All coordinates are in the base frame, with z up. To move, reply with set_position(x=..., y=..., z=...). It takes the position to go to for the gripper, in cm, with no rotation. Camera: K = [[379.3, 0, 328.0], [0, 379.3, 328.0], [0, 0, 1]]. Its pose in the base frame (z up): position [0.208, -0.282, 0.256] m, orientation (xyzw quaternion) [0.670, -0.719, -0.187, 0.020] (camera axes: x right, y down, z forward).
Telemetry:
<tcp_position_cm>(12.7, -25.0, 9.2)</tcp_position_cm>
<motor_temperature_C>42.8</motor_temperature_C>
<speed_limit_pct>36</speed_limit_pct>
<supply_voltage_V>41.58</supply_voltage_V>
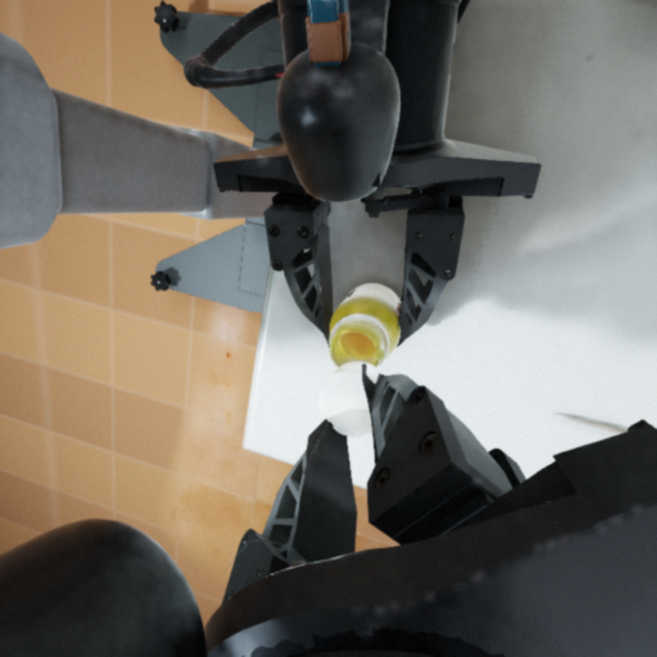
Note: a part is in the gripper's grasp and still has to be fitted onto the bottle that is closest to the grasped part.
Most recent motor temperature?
42.8 C

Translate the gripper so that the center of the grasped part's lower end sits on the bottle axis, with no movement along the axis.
set_position(x=14.3, y=-24.8, z=9.2)
